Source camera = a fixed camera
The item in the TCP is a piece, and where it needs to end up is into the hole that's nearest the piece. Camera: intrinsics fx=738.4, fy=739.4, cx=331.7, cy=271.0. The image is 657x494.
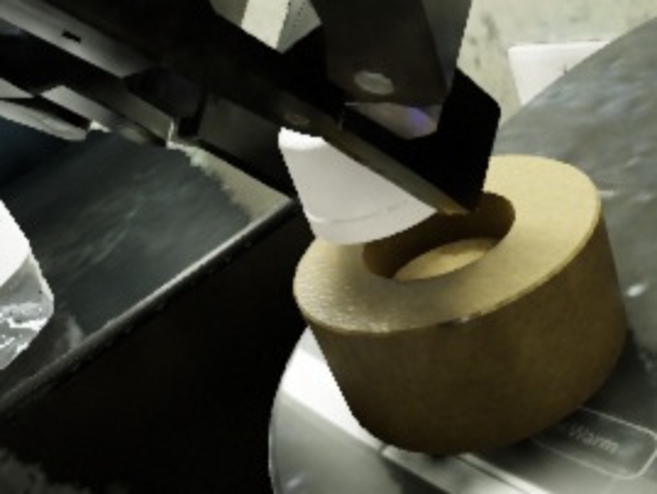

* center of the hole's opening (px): (436,232)
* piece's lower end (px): (383,202)
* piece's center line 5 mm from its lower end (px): (374,180)
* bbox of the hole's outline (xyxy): [362, 190, 515, 279]
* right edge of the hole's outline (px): (512,203)
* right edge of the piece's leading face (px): (455,176)
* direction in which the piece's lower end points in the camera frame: [0.35, 0.82, 0.46]
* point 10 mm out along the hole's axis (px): (420,188)
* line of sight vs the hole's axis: 61.9°
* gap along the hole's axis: 9.5 mm
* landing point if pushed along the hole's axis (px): (399,243)
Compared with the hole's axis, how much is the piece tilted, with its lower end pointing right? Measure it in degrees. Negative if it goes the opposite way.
-0.9
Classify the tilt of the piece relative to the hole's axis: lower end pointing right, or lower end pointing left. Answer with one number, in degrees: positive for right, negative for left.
-0.9
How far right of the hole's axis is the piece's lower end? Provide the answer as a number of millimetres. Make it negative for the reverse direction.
-7.6
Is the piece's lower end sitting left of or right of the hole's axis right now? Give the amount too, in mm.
7.6 mm left
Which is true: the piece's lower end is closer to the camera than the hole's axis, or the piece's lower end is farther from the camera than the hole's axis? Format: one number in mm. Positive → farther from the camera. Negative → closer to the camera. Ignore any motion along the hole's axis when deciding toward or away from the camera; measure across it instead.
1.1
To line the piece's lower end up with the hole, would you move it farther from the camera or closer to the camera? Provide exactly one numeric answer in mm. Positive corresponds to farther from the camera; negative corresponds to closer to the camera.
-1.1
